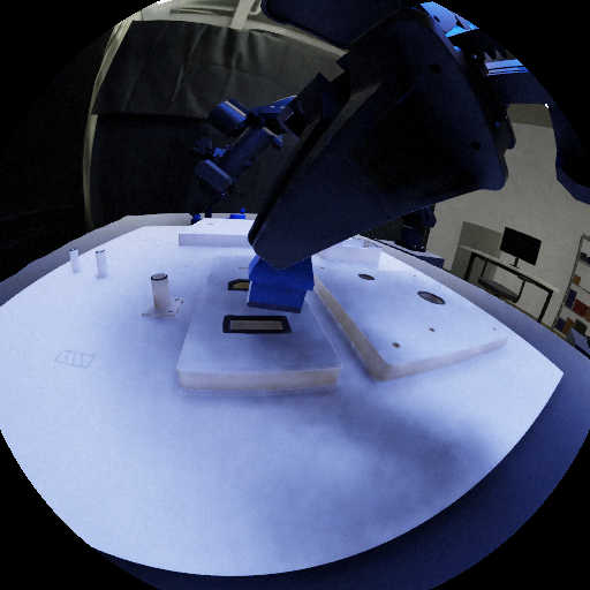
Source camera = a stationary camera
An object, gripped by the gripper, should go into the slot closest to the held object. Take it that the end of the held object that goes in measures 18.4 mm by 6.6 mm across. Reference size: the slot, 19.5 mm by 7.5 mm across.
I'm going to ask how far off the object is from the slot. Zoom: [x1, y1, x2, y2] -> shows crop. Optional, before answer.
[180, 260, 330, 410]
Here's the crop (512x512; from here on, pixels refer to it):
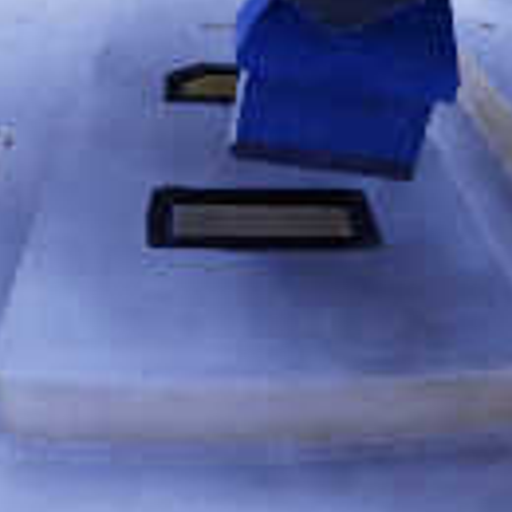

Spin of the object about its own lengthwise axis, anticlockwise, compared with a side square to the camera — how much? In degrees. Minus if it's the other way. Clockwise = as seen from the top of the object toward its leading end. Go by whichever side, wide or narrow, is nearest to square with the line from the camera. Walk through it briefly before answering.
Across its leading end, its midline runs from (230, 143) to (404, 167)
Square to the camera, that would run from (232, 135) to (407, 176)
So it's rolled about 13° anticlockwise
=> 13

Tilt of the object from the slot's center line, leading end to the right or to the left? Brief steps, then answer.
Leading end at (319, 156)
10 mm back along its center line: (341, 64)
If it were straight, that would be at (328, 64)
The difference has a component of 13.0 px to the right
At about 10.3 px/mm, that's 13.0 / 10.3 = 1.3 mm
Its top leans asin(1.3 / 10) = 7° that way, so its leading end points to the left
=> left

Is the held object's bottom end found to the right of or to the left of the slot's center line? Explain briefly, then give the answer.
Leading end at (319, 156), slot at (261, 217)
Gap along the axis ≈ 8.3 mm
Pushed straight in, it lands at (313, 224)
Its miss has a component of 51.8 px to the right
Scale that way ≈ 9.32 px/mm
Offset = 51.8 / 9.32 = 5.6 mm
=> right

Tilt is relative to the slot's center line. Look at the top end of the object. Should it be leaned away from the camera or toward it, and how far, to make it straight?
Toward the camera, 3 degrees

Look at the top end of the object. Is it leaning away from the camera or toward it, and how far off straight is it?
Away from the camera, 3 degrees

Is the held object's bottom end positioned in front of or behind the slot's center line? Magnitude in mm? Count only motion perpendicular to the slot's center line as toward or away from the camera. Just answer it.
0.6 mm in front

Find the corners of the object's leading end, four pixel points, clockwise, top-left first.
(229, 129), (397, 153), (412, 182), (231, 158)

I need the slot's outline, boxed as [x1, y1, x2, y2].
[169, 197, 356, 236]

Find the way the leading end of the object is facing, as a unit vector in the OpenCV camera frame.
[-0.25, 0.91, 0.34]

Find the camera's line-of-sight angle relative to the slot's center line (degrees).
58
